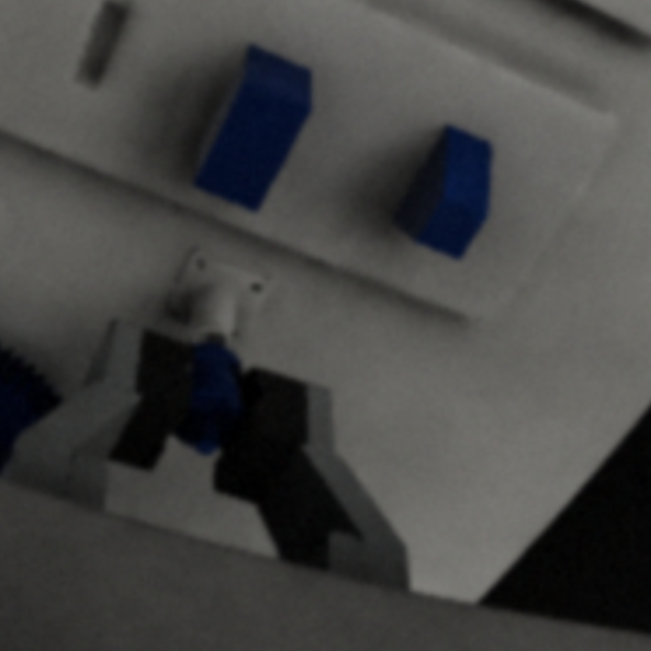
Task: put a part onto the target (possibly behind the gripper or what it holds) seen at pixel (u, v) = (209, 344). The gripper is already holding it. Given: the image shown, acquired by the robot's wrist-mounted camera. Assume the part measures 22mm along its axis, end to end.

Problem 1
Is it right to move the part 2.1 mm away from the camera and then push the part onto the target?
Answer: No. Tilt the part's tail end 5° left and 4° away from the camera, pivoting on its leading end. Then make that move, and guide it straight on.

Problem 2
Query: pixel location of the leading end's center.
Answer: [204, 371]

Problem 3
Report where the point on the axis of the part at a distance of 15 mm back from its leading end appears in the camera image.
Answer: [205, 423]

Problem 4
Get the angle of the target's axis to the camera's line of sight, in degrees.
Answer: 38

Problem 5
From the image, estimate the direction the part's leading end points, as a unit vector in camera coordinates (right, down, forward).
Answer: [-0.01, -0.35, 0.94]

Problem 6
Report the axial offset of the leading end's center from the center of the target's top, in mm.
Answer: 10.8

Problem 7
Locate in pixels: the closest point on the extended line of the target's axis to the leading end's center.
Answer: [204, 380]

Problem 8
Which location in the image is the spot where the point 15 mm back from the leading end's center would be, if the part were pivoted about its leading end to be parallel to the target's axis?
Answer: [196, 427]

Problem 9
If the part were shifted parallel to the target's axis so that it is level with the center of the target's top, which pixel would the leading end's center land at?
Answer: [210, 335]
